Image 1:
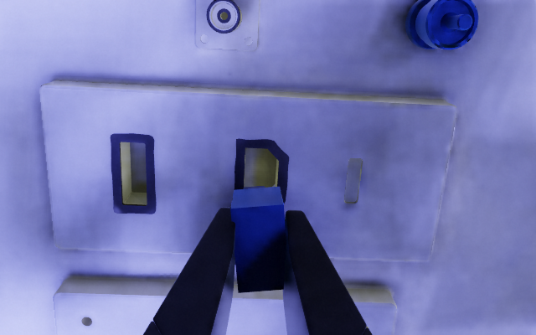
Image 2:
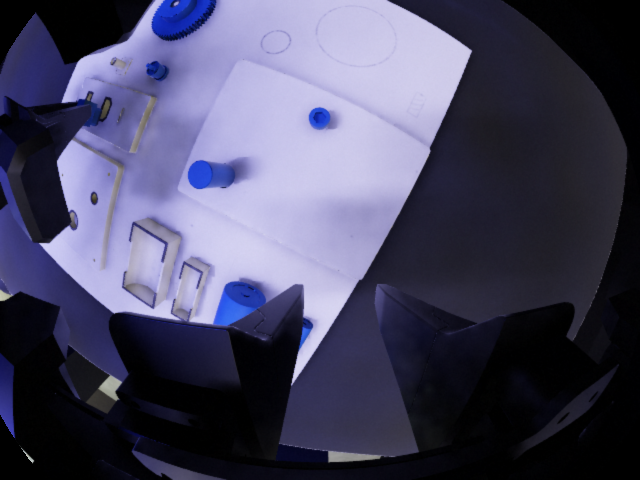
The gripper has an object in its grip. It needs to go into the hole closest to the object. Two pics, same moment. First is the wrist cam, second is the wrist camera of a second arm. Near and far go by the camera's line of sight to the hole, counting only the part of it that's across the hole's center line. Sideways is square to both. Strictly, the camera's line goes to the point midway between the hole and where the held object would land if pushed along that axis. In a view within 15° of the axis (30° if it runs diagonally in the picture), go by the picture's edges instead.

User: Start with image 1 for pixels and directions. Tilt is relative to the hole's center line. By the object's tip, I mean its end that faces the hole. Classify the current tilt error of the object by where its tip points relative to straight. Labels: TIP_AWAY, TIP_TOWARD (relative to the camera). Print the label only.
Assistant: TIP_AWAY
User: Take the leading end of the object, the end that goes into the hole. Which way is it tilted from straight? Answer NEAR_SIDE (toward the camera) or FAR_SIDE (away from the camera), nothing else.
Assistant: FAR_SIDE
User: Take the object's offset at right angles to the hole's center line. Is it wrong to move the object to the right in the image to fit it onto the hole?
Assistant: No
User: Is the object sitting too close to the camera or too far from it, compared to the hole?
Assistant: Too far
